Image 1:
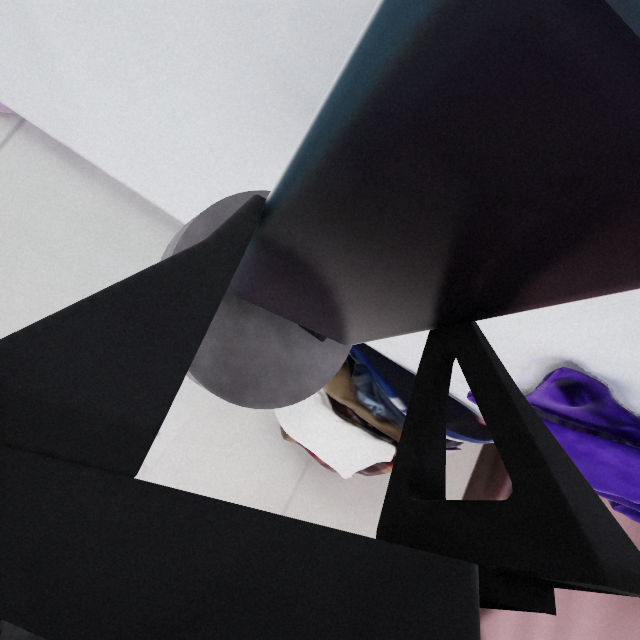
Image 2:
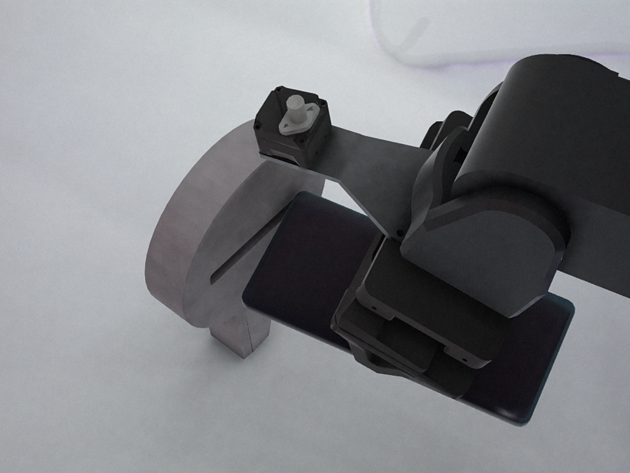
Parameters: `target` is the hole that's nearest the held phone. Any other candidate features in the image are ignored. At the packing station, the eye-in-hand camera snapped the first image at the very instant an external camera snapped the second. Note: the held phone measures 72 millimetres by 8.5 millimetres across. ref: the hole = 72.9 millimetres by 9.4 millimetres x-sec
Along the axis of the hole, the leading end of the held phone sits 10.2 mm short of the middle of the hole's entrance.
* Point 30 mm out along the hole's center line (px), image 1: [311, 299]
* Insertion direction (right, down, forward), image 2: [-0.77, -0.53, 0.35]
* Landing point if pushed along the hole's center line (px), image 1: [279, 312]

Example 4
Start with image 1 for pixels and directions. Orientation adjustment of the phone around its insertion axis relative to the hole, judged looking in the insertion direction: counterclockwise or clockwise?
clockwise

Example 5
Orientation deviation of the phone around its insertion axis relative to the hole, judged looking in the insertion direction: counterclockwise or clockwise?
counterclockwise

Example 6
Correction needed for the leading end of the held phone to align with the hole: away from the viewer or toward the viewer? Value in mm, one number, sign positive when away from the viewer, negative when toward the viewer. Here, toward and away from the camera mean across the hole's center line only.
+0.5

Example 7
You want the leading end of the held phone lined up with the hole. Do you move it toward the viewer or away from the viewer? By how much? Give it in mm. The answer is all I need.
0.5 mm away
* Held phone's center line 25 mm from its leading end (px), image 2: [313, 264]

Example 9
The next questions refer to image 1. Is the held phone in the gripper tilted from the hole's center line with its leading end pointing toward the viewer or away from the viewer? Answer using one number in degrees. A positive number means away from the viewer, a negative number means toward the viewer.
+11
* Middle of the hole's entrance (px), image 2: [257, 237]
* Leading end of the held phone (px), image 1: [288, 312]
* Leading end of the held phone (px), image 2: [269, 245]
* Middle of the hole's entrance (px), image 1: [279, 301]
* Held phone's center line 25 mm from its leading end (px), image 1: [307, 302]
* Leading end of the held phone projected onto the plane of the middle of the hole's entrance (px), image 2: [254, 234]
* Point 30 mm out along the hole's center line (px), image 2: [302, 268]

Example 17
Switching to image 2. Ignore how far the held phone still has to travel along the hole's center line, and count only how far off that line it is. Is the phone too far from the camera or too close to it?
Too close to the camera, by 5.8 mm.

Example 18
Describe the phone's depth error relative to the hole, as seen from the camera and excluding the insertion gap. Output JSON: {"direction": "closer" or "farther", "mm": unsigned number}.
{"direction": "closer", "mm": 5.8}
